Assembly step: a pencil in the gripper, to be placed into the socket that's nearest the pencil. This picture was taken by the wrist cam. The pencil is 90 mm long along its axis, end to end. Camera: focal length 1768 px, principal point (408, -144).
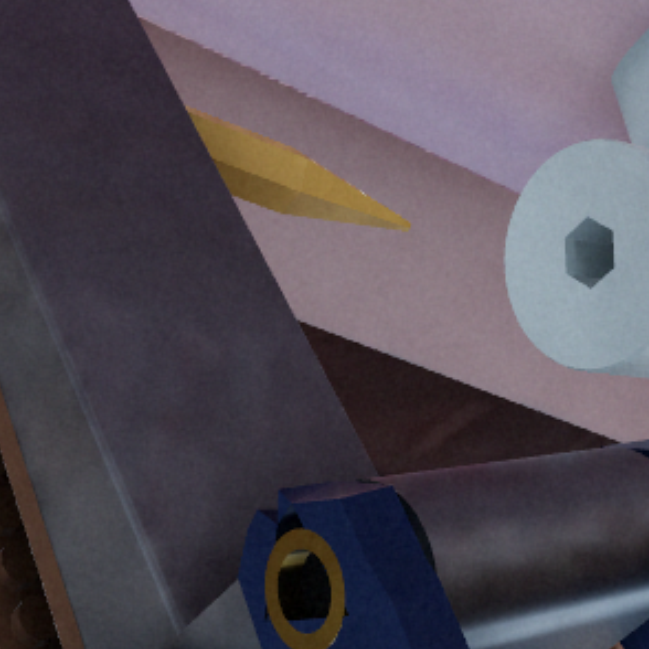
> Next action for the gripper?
Tilt the pencil's rear end 9 deg toward the bottom of the picture and 13 deg nearer to the camera, pivoting on its leading end. Shift the pencil 1 mm toward the top of the picture and 4 mm nearer to the camera. Then guide it straight in.
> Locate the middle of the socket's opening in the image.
(589, 252)
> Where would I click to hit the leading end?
(408, 226)
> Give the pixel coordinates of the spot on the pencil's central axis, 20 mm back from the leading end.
(233, 159)
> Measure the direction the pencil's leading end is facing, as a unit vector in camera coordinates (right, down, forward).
[0.79, 0.40, 0.46]
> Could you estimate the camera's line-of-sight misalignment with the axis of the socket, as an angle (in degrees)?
39 deg
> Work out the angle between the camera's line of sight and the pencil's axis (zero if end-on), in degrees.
58 deg
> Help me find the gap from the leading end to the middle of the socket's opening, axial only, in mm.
23 mm
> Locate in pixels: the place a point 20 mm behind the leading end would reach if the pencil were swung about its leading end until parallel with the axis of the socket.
(250, 198)
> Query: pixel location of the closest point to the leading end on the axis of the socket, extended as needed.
(438, 225)
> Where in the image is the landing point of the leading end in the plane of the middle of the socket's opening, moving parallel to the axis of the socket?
(558, 253)
